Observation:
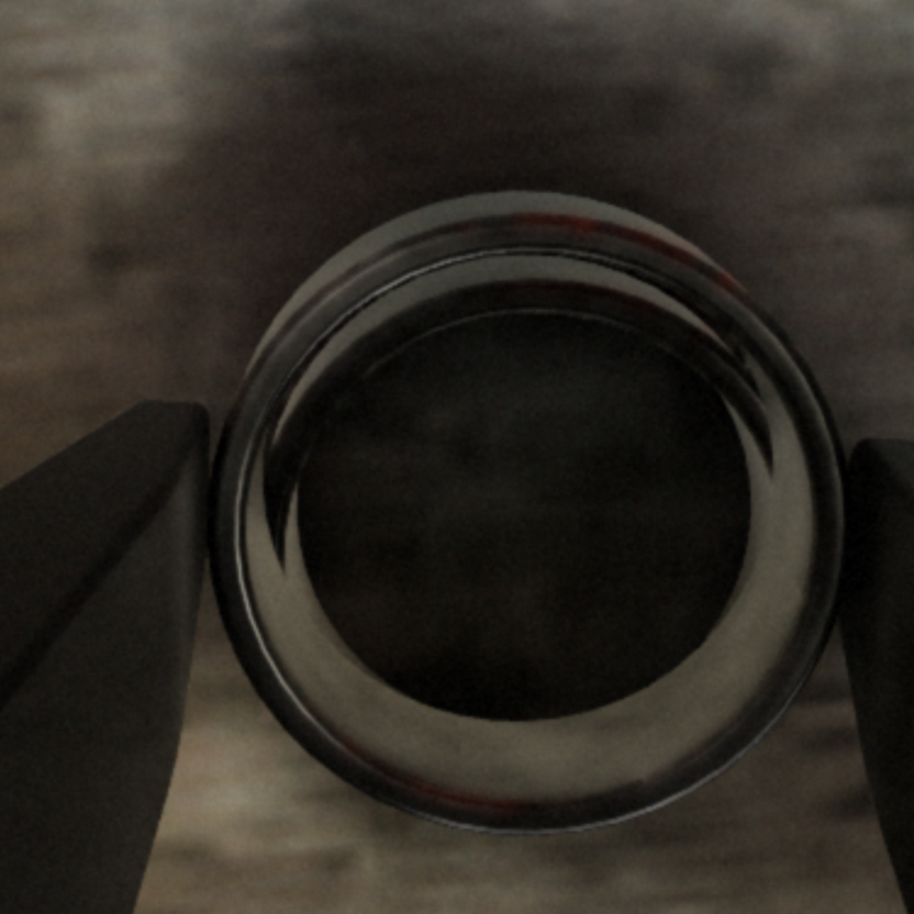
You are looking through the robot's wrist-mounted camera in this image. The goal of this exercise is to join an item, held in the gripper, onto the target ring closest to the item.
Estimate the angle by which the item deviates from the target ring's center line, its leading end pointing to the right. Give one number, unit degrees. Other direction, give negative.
0
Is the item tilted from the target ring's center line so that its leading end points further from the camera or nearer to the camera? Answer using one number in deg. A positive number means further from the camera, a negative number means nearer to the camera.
-1
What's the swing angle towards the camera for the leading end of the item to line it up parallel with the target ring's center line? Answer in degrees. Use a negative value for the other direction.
-1
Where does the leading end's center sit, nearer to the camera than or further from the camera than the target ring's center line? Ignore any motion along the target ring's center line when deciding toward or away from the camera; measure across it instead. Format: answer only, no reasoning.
nearer
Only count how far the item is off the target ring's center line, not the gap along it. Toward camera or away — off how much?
6 mm toward the camera.
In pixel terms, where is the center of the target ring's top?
[534, 561]
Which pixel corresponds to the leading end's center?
[517, 479]
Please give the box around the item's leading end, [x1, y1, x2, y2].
[226, 190, 808, 754]
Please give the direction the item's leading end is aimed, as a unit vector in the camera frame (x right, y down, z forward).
[0.01, -0.16, 0.99]
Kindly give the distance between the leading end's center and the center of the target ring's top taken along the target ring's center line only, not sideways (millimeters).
2
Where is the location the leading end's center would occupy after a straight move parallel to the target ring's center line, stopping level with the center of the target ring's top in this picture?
[516, 472]
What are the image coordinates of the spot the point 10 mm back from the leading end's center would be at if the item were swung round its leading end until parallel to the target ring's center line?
[526, 524]
